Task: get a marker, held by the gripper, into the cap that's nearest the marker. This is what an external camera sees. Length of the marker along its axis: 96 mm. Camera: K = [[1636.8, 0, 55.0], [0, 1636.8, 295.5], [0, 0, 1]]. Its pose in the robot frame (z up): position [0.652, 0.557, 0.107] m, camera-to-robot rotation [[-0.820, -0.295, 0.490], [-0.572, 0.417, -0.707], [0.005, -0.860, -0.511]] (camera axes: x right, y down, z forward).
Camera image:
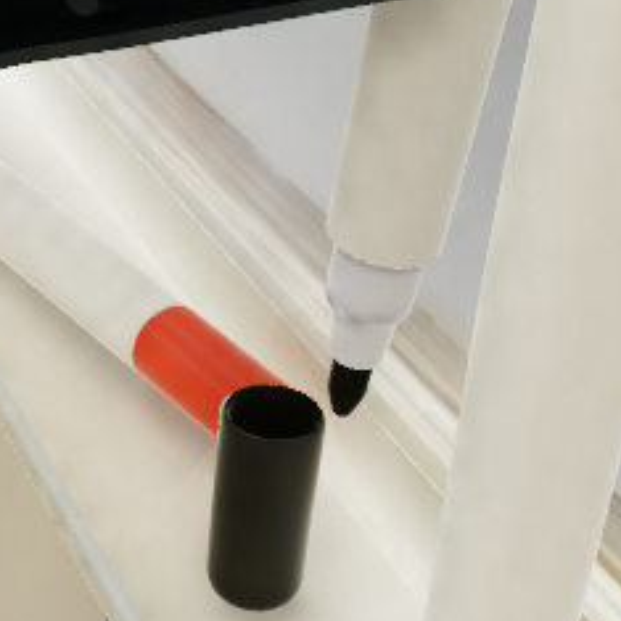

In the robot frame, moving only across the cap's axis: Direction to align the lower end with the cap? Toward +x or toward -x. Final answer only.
+x
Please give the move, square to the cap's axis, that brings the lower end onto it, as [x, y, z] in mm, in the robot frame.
[7.2, 0.1, 0.0]
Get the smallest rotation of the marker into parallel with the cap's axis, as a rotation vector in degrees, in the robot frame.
[-2, 6, 0]
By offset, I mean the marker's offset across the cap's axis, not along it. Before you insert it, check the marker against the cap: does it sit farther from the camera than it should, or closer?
Closer
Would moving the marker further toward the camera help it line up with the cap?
No
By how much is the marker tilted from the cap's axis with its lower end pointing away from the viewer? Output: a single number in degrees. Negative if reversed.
1
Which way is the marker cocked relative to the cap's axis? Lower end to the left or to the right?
left
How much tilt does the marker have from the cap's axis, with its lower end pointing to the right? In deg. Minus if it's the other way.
-6
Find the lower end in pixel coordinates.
(340, 414)
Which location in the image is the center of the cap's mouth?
(273, 412)
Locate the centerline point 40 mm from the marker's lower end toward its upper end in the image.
(432, 38)
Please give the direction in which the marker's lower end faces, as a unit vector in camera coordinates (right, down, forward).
[-0.10, 0.84, 0.54]
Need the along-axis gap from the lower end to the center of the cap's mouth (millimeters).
2.6 mm
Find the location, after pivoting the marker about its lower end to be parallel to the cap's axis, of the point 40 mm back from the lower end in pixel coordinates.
(384, 30)
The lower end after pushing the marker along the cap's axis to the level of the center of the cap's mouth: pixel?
(338, 436)
